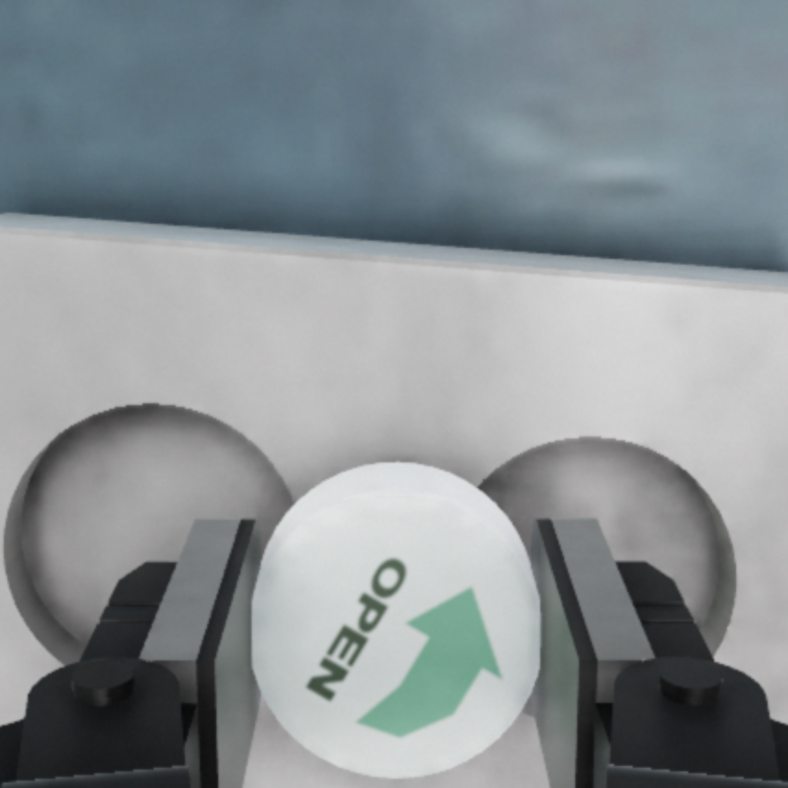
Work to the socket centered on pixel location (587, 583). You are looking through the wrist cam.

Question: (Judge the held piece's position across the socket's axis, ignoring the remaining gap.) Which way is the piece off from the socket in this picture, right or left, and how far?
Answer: Left, 22.3 mm

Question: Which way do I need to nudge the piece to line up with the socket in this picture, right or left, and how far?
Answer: Right, 22.3 mm

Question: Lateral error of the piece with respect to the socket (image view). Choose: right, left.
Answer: Left
